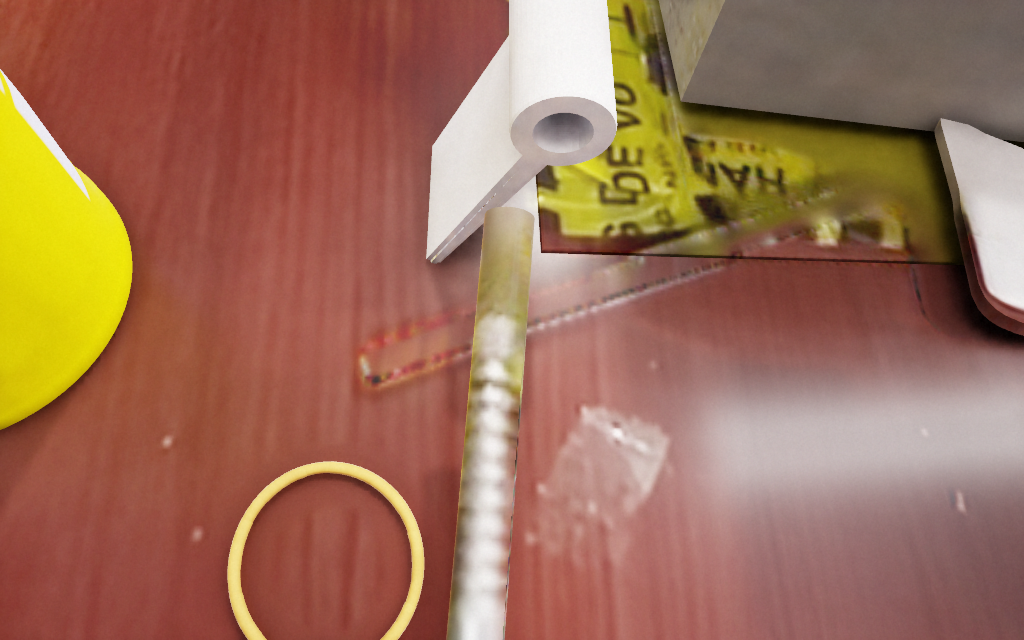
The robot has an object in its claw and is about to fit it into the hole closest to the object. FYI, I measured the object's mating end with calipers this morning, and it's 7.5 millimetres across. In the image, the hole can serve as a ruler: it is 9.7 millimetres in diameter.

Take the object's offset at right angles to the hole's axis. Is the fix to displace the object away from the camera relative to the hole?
Yes

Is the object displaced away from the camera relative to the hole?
No

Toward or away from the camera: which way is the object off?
Toward the camera

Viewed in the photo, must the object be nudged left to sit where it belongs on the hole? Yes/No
No

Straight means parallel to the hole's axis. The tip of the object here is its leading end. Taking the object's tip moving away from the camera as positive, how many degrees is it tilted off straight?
-9°

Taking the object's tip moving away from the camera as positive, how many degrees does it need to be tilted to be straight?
9°

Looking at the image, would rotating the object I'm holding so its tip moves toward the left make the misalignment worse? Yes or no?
No

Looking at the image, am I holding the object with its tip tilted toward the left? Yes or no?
No

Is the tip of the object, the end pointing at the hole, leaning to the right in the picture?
Yes
